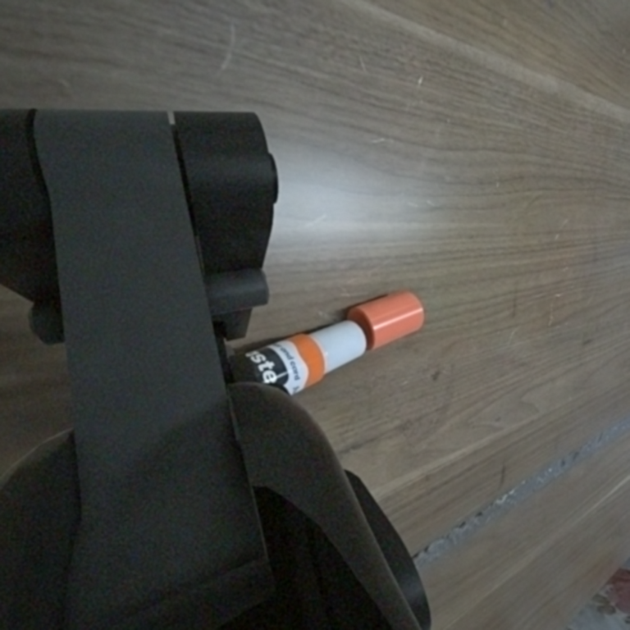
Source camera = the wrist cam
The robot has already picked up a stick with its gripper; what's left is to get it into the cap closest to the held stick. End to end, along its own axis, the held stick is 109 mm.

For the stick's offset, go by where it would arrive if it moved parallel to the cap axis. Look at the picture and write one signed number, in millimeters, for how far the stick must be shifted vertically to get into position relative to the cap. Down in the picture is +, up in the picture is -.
-3 mm
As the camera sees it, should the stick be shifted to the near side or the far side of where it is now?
the near side
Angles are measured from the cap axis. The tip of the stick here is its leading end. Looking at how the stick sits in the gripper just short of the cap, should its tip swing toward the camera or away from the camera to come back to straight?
Its tip should swing 16° toward the camera.
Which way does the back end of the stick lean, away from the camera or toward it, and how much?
Toward the camera, 16 degrees.
